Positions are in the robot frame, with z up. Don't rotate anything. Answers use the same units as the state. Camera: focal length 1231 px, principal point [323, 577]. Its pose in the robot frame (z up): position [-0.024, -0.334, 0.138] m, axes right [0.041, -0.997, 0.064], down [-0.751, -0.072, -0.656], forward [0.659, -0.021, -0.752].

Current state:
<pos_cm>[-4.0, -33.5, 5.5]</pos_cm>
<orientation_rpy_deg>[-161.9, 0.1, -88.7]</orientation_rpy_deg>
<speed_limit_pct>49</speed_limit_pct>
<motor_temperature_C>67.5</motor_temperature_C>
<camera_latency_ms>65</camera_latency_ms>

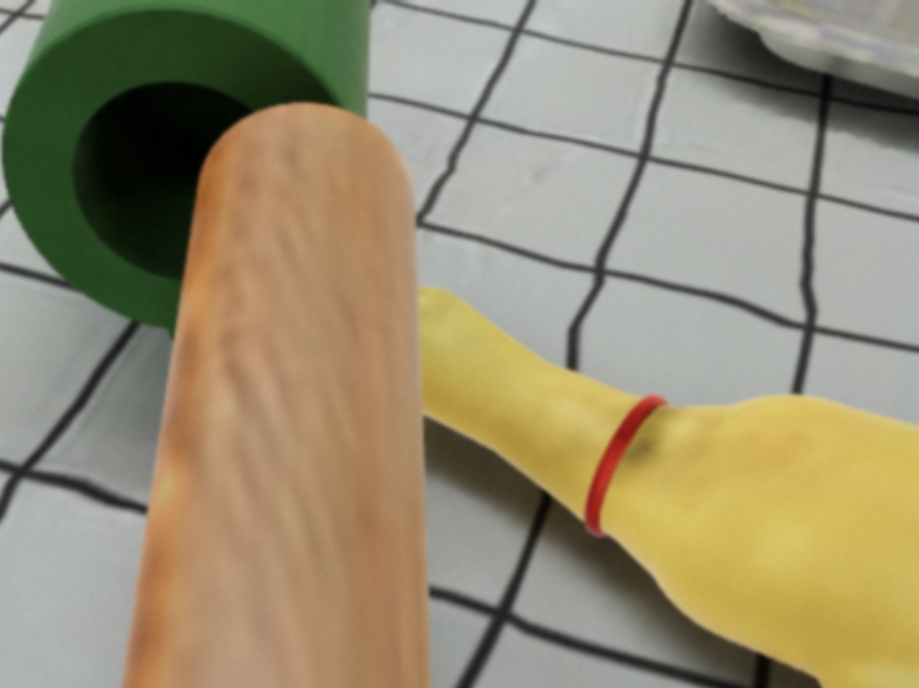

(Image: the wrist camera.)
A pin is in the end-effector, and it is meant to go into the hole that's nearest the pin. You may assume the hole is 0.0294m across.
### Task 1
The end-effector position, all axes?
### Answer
[-4.0, -33.5, 5.5]
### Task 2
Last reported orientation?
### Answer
[-161.9, 0.1, -88.7]
